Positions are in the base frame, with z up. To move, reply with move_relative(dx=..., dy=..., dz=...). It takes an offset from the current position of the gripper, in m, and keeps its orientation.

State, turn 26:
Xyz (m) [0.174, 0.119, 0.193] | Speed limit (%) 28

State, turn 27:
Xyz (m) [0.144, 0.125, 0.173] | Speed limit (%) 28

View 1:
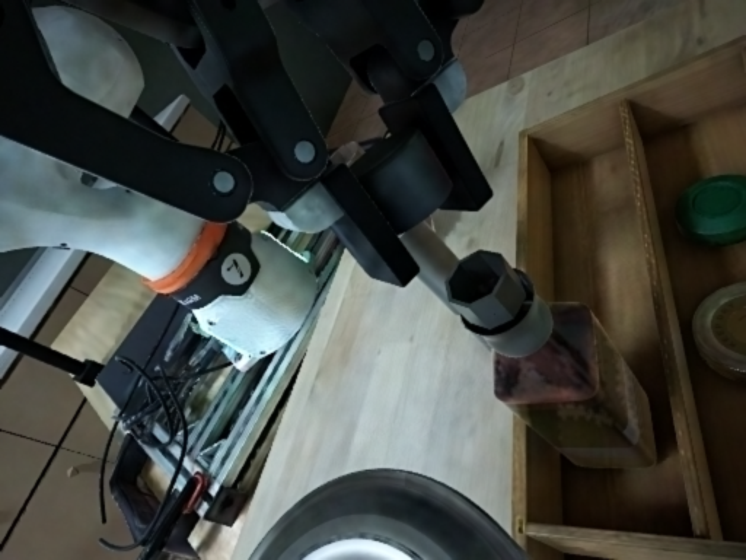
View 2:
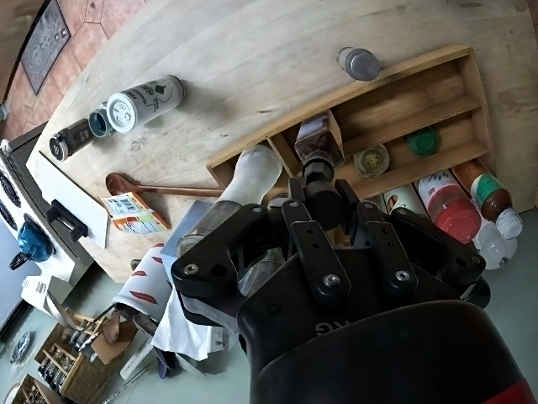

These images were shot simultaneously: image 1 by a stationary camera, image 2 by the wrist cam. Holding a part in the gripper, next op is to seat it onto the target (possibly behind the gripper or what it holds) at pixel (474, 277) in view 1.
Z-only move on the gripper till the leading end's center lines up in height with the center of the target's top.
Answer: move_relative(dx=0.000, dy=0.000, dz=-0.032)

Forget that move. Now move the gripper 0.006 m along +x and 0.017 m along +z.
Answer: move_relative(dx=0.006, dy=0.000, dz=0.017)

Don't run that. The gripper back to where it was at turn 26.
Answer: move_relative(dx=0.030, dy=-0.006, dz=0.020)
